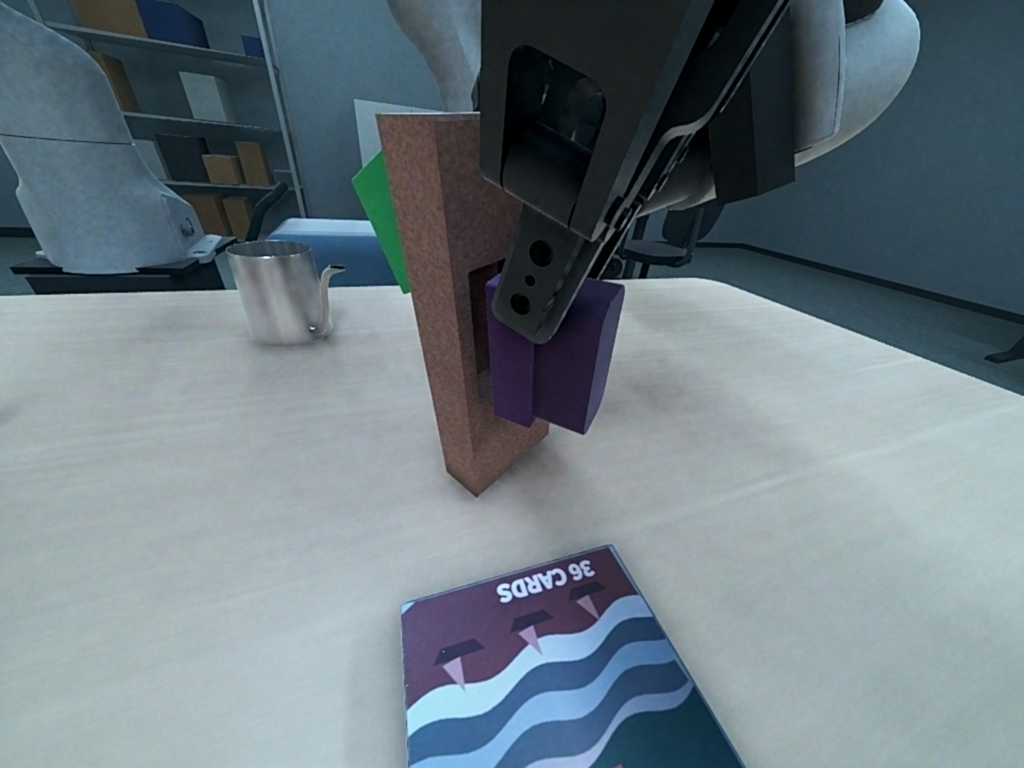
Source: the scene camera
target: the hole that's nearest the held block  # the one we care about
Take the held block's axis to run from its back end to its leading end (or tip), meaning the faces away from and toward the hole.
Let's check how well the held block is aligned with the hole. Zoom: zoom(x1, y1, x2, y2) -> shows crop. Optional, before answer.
zoom(360, 200, 670, 510)
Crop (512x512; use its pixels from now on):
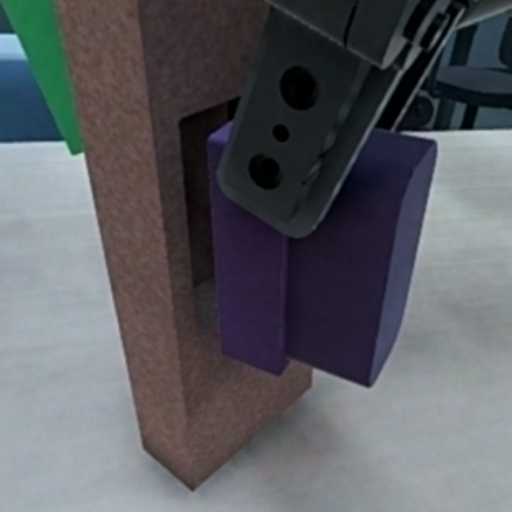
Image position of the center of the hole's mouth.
(235, 219)
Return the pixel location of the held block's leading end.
(246, 231)
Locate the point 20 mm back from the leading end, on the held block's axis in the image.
(319, 251)
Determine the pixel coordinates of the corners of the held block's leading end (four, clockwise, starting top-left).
(206, 138), (277, 89), (273, 291), (220, 356)
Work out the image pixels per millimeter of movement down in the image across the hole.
3.8
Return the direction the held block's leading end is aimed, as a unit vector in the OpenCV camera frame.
[-0.88, -0.30, 0.38]
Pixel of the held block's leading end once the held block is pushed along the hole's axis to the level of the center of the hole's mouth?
(229, 222)
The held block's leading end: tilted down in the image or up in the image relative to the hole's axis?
Down
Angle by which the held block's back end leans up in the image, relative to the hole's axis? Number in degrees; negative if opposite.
8.7
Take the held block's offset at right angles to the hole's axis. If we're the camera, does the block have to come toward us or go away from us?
away from us
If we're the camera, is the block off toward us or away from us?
toward us
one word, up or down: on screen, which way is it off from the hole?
down
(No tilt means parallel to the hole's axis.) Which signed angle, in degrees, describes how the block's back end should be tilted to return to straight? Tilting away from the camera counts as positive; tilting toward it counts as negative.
-11.0°
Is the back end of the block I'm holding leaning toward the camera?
No.
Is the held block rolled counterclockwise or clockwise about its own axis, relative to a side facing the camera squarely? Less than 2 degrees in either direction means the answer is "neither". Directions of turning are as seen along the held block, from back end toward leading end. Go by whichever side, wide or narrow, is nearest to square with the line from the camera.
Counterclockwise
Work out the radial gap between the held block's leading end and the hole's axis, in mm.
2.3
